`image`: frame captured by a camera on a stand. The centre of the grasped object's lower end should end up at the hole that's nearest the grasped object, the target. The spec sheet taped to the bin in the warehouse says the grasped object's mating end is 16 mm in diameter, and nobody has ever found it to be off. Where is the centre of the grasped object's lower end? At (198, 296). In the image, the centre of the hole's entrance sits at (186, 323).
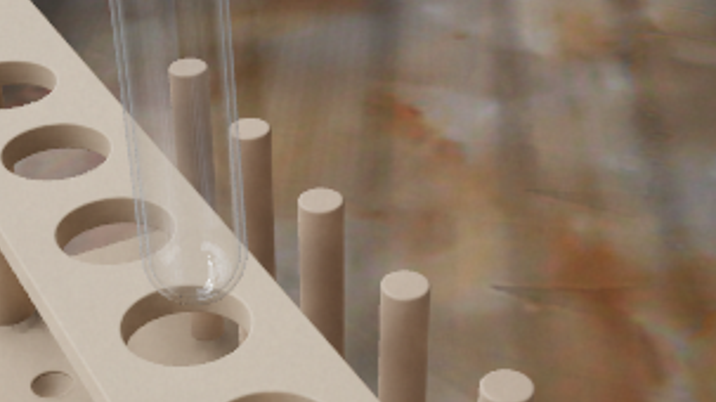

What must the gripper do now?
Swing the grasped object's tail end 3 degrees towards the camera, pivoting on its lower end. Move the grasped object 2 mm left and 5 mm towards the camera. Then slide it straight in.
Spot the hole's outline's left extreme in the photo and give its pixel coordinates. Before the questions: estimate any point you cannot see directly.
(120, 329)
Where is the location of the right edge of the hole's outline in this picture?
(251, 318)
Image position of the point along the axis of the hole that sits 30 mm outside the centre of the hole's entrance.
(172, 152)
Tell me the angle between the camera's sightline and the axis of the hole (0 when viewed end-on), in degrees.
52 degrees
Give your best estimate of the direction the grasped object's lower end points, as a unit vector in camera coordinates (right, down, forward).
[0.05, 0.85, 0.53]
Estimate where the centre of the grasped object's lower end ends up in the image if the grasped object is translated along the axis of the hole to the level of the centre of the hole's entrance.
(199, 304)
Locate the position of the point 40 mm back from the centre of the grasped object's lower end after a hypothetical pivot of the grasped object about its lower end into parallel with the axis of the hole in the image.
(181, 62)
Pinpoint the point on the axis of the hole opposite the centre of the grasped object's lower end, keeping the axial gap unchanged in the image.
(185, 315)
